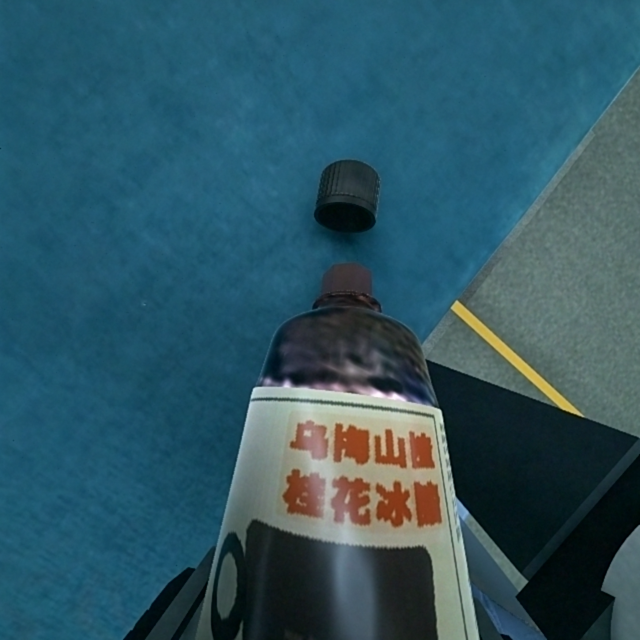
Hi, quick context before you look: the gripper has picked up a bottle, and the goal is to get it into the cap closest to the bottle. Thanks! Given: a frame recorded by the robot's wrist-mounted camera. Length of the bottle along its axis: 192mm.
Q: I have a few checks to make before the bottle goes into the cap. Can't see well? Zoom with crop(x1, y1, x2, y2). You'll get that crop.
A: crop(160, 110, 480, 430)
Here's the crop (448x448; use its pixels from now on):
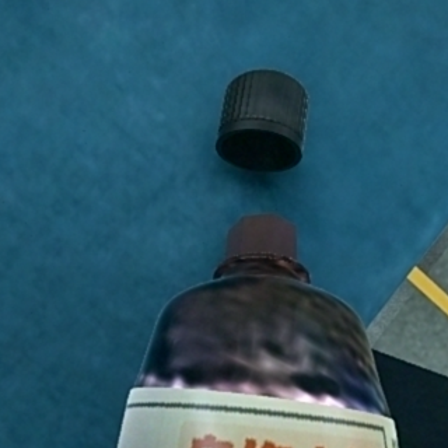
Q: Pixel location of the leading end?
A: (262, 237)
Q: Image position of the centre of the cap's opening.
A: (258, 153)
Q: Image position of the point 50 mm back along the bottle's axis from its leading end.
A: (257, 380)
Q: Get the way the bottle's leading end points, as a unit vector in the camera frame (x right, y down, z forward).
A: [0.09, -0.88, 0.46]
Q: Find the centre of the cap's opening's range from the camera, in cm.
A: 11.3 cm
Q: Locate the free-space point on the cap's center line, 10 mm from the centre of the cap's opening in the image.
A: (253, 181)
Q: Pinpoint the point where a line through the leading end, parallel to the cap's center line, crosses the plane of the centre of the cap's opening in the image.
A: (274, 157)
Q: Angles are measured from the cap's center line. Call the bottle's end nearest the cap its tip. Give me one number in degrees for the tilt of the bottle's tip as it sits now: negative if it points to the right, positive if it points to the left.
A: +4°
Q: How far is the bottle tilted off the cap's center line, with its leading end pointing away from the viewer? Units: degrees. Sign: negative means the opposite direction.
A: 27
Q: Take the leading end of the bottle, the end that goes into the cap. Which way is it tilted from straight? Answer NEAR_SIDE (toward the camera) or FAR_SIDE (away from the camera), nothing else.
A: FAR_SIDE
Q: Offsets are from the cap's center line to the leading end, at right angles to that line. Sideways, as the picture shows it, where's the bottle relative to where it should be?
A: Too far right
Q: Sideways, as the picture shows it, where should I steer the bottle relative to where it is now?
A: Further left
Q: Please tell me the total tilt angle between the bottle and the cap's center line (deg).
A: 27 degrees
